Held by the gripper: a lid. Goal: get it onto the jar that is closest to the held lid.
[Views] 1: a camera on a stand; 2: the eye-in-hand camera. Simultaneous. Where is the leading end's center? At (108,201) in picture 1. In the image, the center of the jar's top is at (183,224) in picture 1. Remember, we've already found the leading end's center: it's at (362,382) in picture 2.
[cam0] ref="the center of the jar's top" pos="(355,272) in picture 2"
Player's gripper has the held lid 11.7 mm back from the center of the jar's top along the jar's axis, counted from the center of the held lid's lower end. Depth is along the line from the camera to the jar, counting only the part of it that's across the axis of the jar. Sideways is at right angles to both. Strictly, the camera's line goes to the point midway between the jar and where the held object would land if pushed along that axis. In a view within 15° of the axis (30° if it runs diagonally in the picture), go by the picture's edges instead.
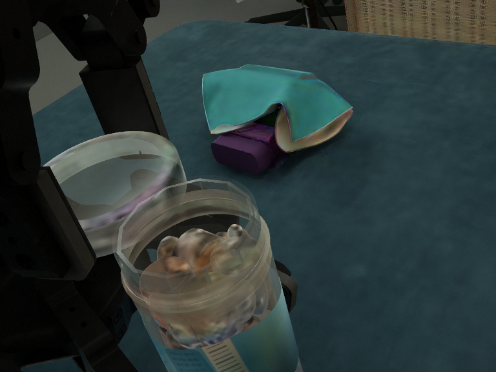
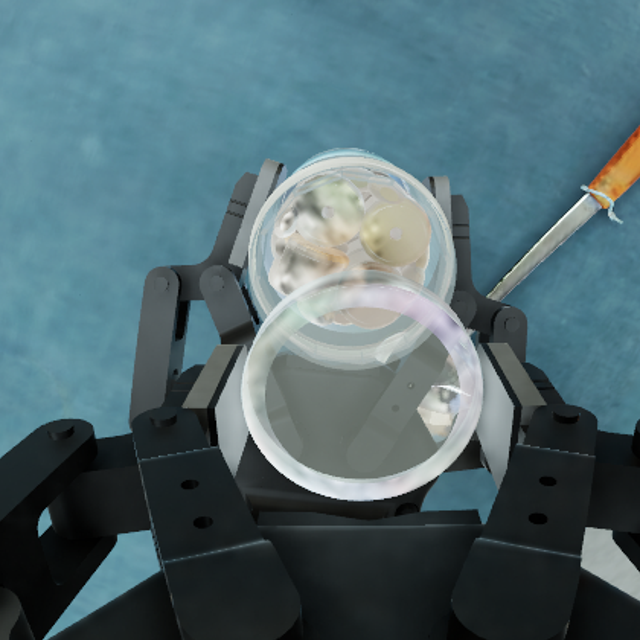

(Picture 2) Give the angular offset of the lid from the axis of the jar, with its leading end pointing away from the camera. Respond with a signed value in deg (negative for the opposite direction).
0

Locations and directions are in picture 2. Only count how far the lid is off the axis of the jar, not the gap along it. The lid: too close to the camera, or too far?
Too far

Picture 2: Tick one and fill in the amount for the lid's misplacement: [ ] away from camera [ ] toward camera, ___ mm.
Away from camera, 24.3 mm
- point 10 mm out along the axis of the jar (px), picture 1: (175,202)
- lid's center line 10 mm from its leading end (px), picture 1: (98,178)
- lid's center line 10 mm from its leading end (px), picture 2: (363,399)
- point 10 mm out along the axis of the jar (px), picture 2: (356,282)
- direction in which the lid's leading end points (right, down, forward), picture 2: [-0.01, -0.32, 0.95]
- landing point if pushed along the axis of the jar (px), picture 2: (360,363)
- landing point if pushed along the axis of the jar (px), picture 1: (120,226)

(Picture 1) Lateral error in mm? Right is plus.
-20.1 mm
